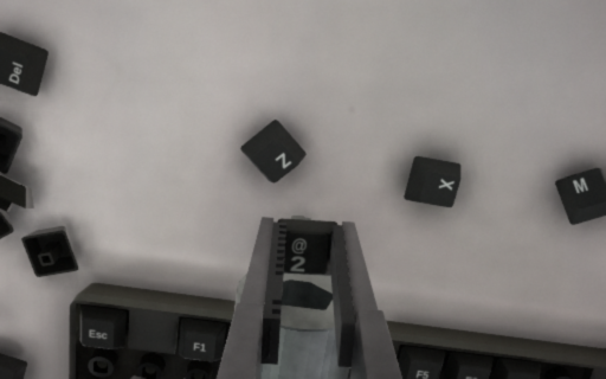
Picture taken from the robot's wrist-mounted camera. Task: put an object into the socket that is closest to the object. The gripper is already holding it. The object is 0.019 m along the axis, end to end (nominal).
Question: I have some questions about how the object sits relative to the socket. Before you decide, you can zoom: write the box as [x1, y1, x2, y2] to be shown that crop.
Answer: [200, 190, 380, 370]
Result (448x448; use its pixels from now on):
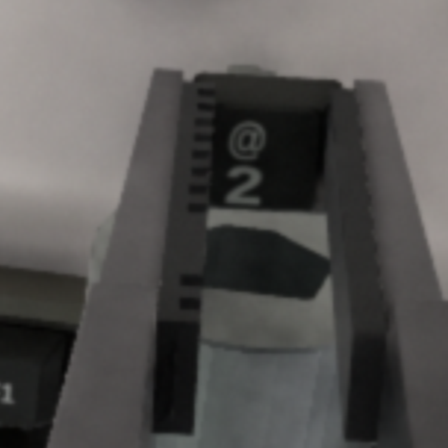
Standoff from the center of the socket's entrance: 8.2 mm
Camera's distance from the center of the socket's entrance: 21.3 cm
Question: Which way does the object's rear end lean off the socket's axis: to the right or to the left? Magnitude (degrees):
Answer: 4.4 deg left
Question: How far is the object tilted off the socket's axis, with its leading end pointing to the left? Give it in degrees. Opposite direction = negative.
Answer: -4.4
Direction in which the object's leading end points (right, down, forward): [-0.06, 0.93, 0.37]
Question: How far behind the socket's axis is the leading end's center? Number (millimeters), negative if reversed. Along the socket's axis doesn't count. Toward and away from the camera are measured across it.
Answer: -3.2
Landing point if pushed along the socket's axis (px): [250, 272]
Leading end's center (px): [259, 216]
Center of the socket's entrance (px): [248, 259]
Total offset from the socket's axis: 3.2 mm
